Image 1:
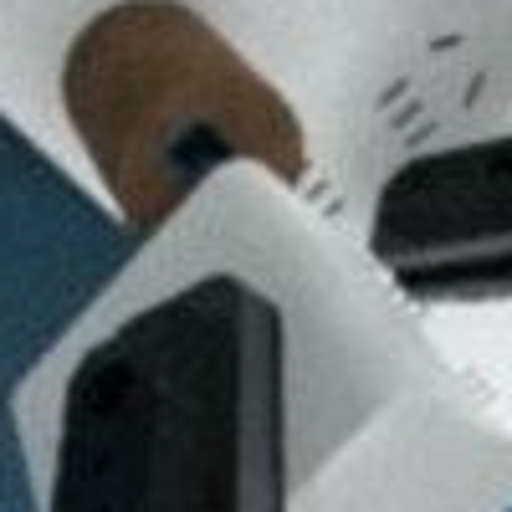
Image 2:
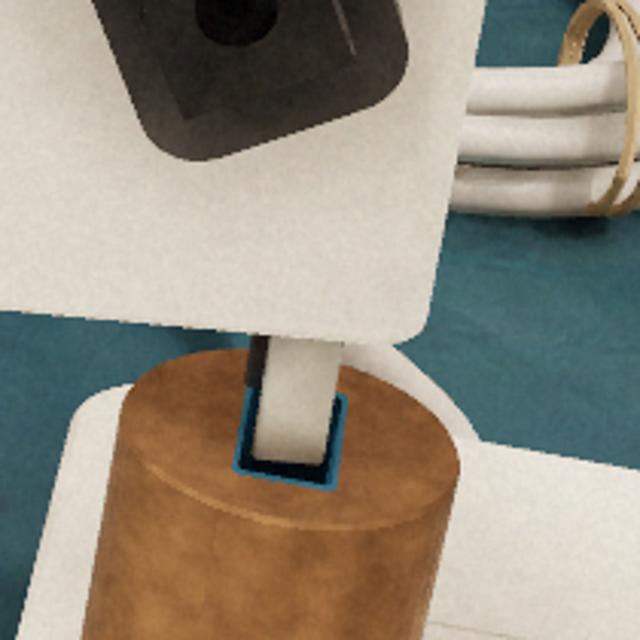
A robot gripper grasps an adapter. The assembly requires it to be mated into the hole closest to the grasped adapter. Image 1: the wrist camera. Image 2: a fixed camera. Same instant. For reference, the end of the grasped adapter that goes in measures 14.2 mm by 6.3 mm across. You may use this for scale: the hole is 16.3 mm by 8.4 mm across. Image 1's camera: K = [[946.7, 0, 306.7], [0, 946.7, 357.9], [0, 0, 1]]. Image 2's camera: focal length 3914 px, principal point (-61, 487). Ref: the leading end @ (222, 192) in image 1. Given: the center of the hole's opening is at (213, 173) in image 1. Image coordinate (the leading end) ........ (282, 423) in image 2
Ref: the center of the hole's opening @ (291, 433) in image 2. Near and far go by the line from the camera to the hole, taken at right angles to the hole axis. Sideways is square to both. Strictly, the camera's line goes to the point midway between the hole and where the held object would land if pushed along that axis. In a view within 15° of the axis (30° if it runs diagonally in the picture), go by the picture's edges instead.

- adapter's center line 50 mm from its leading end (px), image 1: (358, 397)
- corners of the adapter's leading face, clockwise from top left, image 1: (203, 152), (265, 201), (239, 230), (175, 183)
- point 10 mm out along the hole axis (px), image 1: (236, 203)
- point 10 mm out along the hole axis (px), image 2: (310, 336)
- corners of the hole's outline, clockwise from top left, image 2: (252, 381), (343, 398), (331, 486), (237, 468)
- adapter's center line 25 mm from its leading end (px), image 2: (323, 173)
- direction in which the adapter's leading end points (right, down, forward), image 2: [-0.10, 0.85, 0.52]
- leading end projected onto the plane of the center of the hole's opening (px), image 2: (278, 443)
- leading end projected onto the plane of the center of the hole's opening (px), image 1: (217, 186)
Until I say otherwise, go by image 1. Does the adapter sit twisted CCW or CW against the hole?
It sits twisted 8° CCW.
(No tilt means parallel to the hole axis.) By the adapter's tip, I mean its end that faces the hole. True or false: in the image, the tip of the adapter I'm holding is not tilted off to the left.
True
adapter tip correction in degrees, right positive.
-2
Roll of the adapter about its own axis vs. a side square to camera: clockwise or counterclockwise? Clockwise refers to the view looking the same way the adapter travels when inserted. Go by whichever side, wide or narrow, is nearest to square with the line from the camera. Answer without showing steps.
counterclockwise
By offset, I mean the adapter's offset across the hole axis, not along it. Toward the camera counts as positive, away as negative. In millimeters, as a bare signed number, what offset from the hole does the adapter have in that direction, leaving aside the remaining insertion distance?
-2
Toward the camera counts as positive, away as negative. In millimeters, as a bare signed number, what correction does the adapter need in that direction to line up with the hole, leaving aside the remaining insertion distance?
2
